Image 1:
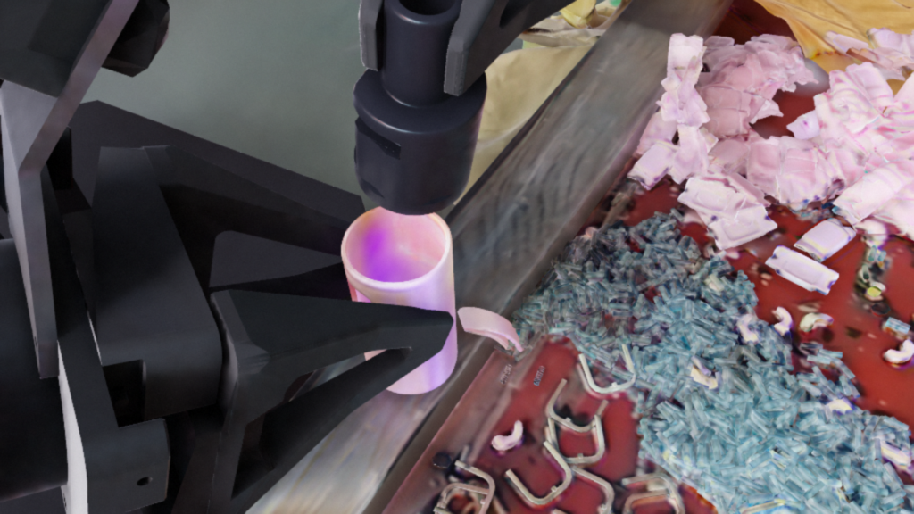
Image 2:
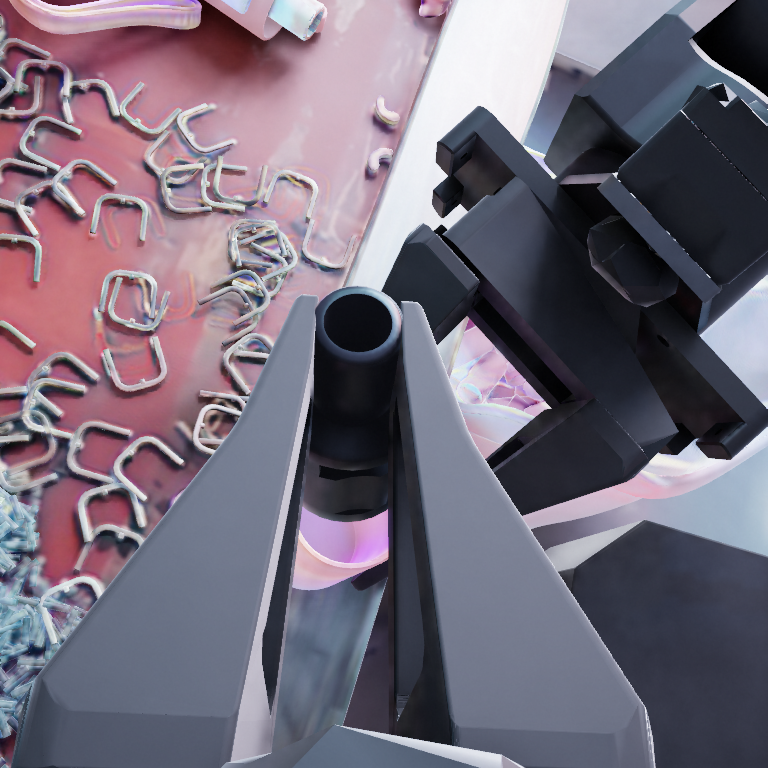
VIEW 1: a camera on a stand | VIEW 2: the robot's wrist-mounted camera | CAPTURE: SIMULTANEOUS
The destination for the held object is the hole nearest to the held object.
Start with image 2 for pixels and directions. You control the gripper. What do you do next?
Tilt the held object's back end 10° to the right and 10° toward the bottom of the picture, pivoting on its leading end. Shift the held object 8.3 mm to the right and 3.3 mm toward the bottom of the picture. Then guide it straight in.
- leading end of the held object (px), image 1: (412, 168)
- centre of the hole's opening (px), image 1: (396, 242)
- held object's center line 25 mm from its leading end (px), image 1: (418, 99)
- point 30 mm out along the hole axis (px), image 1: (385, 162)
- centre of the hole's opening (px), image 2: (351, 504)
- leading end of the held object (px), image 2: (346, 459)
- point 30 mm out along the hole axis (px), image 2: (382, 480)
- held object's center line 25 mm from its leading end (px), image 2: (351, 404)
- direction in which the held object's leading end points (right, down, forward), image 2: [-0.07, 0.47, 0.88]
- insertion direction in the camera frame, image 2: [-0.25, 0.30, 0.92]
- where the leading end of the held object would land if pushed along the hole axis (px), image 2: (317, 489)
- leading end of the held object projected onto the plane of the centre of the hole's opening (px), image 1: (421, 256)
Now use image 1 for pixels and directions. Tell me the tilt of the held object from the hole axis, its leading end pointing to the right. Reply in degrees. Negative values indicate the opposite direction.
-6
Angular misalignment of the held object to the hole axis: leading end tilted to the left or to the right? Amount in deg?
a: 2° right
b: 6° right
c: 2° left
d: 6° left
d
